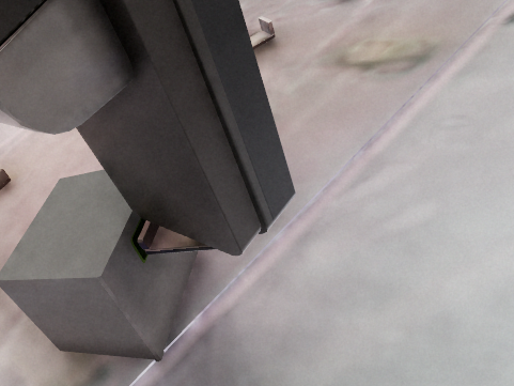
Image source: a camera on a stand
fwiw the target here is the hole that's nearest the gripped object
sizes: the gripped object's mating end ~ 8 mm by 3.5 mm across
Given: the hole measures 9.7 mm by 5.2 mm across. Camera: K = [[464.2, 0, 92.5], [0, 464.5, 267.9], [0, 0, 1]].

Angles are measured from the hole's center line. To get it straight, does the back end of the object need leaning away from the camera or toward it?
Away from the camera
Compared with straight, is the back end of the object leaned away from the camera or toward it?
Toward the camera
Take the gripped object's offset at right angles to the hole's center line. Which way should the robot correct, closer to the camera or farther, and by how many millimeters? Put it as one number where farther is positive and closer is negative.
+4 mm
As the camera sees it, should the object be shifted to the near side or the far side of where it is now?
the far side
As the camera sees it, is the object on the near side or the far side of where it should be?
the near side
